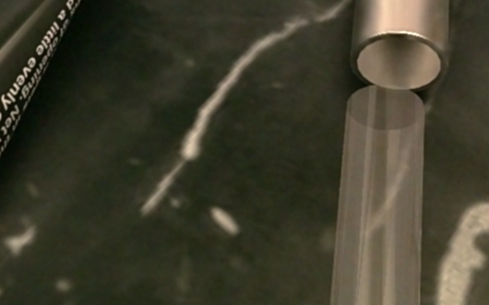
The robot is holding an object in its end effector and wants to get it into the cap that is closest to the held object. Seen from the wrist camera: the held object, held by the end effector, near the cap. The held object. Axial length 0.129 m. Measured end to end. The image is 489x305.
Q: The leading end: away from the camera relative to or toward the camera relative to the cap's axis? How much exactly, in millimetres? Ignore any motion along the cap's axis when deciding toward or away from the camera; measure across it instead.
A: Toward, 2.0 mm
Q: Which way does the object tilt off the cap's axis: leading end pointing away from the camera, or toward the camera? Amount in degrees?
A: Away, 1°
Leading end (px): [385, 108]
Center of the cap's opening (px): [399, 64]
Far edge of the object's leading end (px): [384, 130]
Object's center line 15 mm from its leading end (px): [379, 204]
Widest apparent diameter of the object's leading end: 77 px
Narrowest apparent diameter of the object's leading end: 45 px
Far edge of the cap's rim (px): [397, 89]
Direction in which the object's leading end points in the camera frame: [0.04, -0.84, 0.54]
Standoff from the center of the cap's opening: 9.0 mm
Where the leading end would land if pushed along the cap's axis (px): [388, 55]
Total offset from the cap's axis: 2.5 mm
